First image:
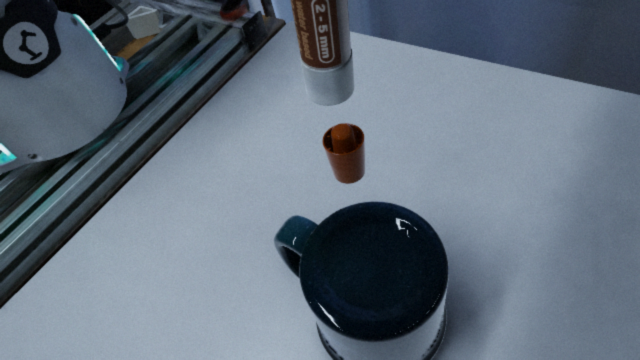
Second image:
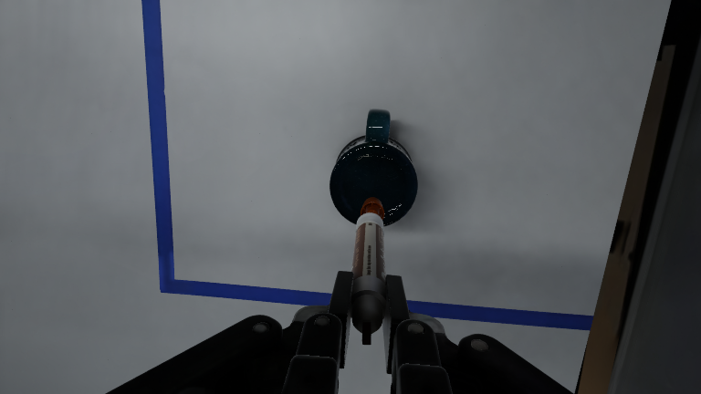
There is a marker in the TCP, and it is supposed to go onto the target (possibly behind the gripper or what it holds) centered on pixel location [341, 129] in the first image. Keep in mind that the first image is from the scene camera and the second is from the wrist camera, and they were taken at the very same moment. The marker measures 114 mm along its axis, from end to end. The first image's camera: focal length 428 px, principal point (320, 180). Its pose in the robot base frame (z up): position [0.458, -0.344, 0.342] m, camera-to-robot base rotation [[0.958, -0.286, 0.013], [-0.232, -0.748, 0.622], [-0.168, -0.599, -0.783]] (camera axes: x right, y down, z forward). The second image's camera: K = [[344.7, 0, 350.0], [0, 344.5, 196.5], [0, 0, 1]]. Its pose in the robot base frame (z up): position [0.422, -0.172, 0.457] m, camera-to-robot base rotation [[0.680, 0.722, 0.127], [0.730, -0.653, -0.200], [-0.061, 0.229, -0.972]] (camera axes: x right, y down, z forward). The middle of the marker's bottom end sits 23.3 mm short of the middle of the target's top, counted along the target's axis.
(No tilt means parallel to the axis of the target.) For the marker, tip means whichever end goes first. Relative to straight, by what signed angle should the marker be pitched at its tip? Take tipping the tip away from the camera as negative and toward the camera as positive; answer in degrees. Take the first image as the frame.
+2°
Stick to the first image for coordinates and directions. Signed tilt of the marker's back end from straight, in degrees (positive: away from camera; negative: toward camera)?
-2°
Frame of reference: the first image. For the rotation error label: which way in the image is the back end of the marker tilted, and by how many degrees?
Right, 3°
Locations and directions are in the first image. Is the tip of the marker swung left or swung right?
It's swung left.
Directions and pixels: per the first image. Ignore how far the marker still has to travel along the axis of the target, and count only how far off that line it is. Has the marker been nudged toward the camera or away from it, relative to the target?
Toward it
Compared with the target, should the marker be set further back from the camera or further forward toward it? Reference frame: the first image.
Further back
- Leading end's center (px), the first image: (330, 88)
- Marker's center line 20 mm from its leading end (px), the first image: (324, 44)
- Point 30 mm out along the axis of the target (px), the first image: (330, 72)
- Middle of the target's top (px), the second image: (372, 215)
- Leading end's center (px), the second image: (370, 225)
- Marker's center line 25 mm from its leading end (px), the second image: (369, 240)
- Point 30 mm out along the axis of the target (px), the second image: (372, 228)
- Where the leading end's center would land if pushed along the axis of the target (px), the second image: (370, 215)
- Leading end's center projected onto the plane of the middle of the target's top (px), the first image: (338, 132)
